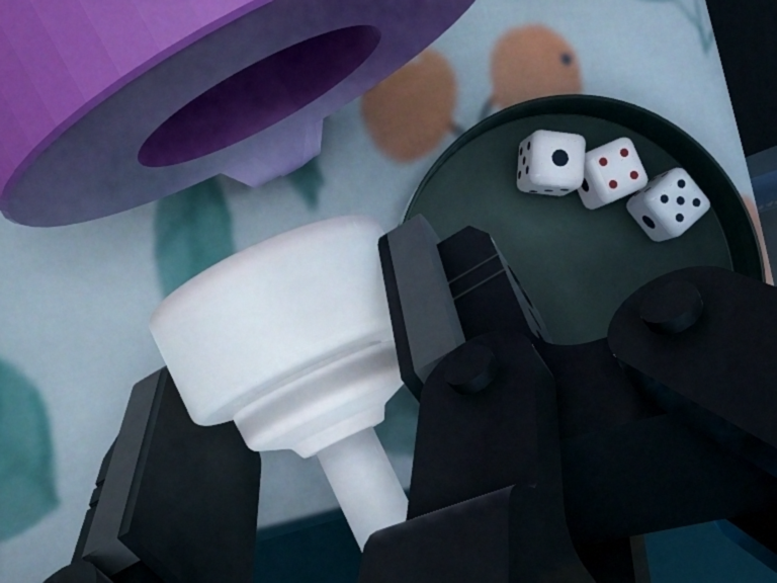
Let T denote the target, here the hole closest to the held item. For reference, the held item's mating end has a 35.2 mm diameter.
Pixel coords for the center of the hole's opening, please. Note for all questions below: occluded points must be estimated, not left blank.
(261, 100)

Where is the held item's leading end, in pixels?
(265, 274)

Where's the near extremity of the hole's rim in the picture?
(250, 64)

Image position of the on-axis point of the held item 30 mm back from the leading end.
(358, 468)

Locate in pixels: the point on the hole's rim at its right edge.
(381, 36)

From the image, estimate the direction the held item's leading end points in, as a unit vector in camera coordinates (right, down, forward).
[-0.44, -0.88, 0.16]

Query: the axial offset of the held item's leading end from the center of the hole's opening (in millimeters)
21 mm

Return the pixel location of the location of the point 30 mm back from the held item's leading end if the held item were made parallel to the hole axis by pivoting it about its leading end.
(368, 459)

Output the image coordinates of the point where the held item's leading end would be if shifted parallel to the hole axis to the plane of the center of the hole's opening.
(193, 143)

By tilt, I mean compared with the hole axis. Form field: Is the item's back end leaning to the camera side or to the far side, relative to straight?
The back end leans 11° to the camera side.

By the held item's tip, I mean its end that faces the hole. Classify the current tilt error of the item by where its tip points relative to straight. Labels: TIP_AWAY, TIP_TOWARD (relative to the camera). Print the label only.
TIP_AWAY

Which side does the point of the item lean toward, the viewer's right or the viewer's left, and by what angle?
The viewer's right, 3°

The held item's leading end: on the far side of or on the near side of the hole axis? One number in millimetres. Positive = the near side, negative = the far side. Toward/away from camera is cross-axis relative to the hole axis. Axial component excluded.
-4

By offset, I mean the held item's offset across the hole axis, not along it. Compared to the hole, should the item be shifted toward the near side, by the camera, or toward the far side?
Toward the near side, 4 mm.
